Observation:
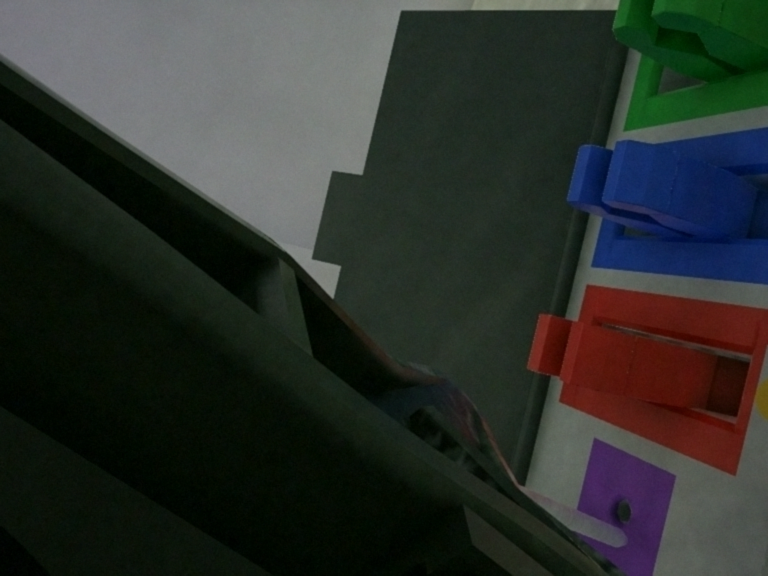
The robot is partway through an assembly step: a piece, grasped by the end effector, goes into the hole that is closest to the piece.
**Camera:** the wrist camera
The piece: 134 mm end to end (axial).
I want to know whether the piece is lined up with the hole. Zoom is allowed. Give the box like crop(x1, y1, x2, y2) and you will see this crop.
crop(510, 376, 710, 576)
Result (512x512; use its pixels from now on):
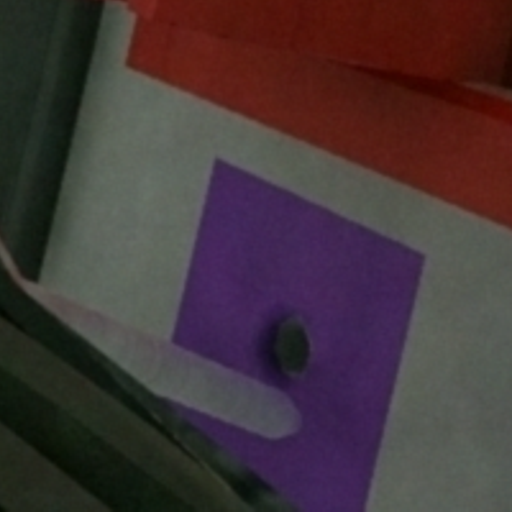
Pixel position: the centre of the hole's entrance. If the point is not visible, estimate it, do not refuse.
[277, 345]
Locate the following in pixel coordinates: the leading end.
[290, 421]
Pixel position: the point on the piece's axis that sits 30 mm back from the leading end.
[145, 360]
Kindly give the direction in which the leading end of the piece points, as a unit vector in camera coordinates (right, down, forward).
[0.69, 0.42, 0.59]
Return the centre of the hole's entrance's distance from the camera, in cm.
21.5 cm
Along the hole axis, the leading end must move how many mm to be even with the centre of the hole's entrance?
5.5 mm
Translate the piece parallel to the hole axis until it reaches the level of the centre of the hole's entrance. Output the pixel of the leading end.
[329, 424]
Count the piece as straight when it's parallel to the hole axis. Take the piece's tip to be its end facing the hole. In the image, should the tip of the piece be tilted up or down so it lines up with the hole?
up
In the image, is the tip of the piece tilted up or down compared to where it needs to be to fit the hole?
down
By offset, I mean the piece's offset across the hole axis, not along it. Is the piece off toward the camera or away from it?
toward
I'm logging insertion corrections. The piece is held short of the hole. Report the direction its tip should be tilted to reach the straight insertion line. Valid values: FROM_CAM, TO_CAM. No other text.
TO_CAM
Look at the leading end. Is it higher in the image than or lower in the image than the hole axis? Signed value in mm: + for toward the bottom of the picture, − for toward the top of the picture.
7.8
